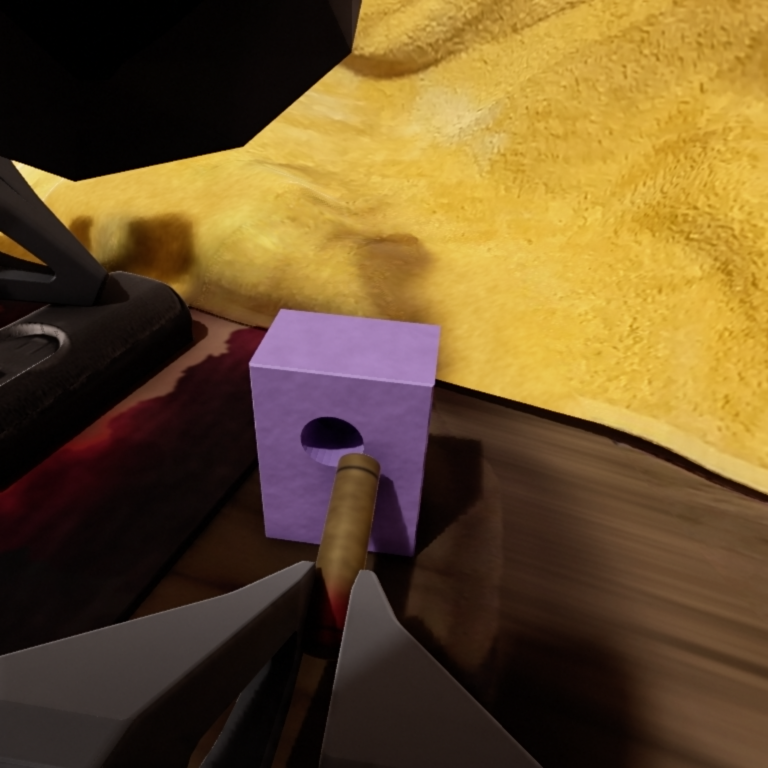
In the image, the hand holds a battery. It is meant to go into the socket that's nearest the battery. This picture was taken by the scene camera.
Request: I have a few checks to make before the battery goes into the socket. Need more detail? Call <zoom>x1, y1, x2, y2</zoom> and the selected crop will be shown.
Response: <zoom>220, 410, 450, 640</zoom>
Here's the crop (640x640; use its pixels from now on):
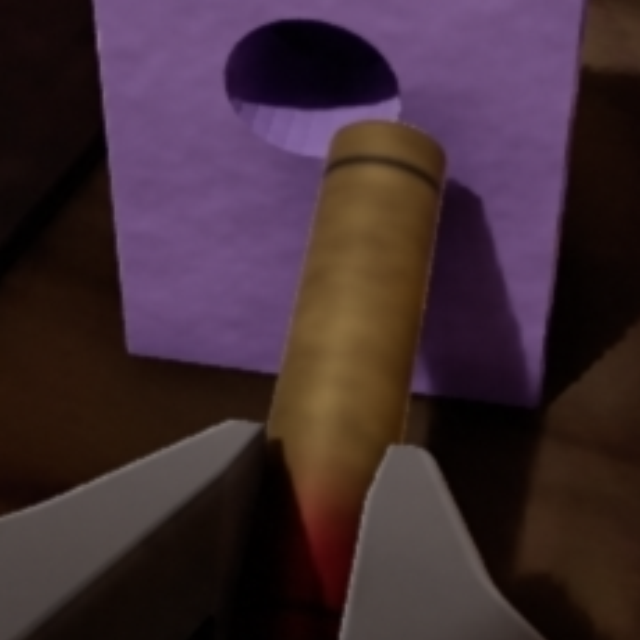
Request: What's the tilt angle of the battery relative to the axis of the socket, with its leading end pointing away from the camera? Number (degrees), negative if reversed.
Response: -15
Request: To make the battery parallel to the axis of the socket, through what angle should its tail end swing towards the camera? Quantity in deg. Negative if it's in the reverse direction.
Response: 15
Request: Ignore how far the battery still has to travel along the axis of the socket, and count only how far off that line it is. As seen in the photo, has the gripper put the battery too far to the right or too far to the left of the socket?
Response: It has put it too far to the right.
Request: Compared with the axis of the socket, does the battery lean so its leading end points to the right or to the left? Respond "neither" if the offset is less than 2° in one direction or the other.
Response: left
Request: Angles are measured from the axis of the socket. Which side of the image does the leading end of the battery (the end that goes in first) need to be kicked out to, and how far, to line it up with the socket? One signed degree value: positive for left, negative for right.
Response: -3°
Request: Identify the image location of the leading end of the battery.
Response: (391, 138)
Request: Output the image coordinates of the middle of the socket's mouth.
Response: (311, 90)
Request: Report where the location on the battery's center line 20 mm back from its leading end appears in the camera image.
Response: (350, 353)
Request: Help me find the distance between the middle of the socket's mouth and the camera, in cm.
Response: 14.6 cm
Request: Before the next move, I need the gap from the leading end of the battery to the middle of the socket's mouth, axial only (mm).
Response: 2.9
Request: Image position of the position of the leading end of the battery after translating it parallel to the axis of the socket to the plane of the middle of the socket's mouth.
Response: (396, 116)
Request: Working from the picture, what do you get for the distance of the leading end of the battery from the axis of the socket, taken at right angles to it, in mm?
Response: 7.7
